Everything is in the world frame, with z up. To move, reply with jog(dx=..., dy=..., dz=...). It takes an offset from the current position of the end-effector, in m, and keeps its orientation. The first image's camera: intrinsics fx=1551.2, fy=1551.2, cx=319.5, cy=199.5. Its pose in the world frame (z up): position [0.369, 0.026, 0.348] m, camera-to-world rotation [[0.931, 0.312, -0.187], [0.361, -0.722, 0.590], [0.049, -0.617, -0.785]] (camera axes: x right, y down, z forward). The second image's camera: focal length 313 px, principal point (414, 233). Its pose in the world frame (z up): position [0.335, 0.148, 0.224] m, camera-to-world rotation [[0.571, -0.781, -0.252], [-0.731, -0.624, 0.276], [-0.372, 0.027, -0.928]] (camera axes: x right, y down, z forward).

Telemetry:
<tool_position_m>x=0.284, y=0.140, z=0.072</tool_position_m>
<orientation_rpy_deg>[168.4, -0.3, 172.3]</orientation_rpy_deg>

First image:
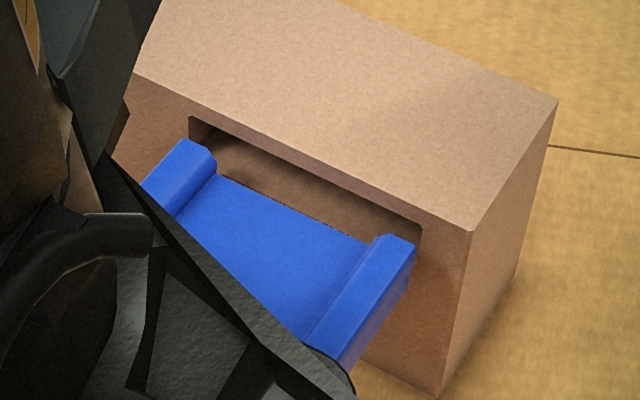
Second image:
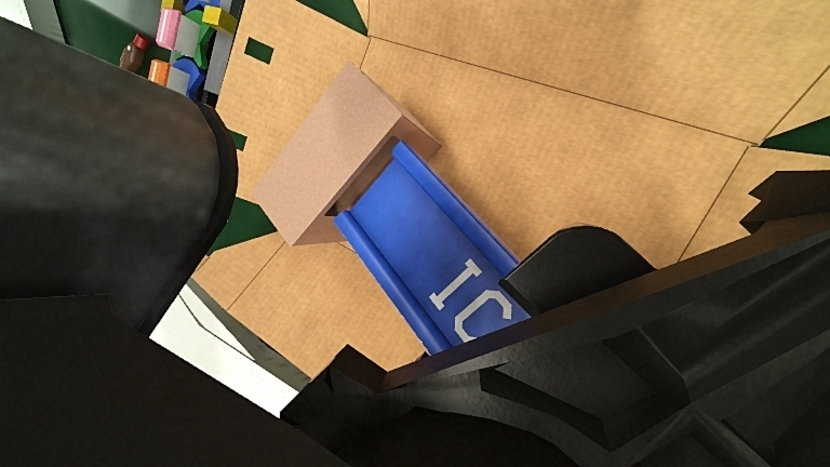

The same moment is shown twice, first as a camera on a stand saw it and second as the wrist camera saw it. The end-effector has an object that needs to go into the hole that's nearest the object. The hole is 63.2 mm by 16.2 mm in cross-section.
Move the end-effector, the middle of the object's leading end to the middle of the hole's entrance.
jog(dx=-0.001, dy=0.008, dz=-0.002)
